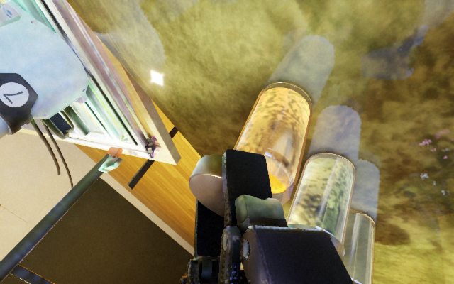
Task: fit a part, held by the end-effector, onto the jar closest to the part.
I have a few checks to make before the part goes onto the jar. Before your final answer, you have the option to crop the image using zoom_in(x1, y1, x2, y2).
zoom_in(160, 80, 320, 240)
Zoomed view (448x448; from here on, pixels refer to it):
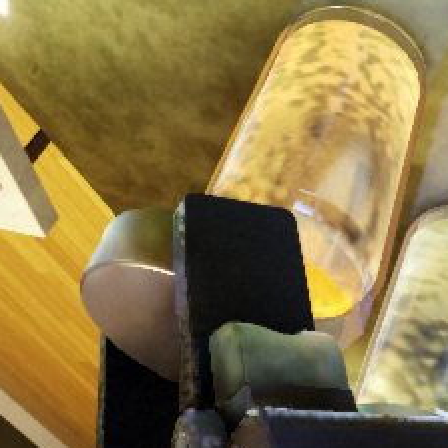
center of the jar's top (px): (268, 299)
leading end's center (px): (202, 284)
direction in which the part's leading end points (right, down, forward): [0.40, -0.69, 0.61]
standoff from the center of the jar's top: 0.39 cm
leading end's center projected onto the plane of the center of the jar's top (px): (209, 269)
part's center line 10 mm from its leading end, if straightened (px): (182, 323)
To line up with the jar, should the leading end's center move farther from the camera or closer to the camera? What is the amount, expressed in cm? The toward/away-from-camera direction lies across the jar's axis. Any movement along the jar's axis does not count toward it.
0.04 cm farther
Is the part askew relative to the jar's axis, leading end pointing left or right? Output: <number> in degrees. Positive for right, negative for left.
-1
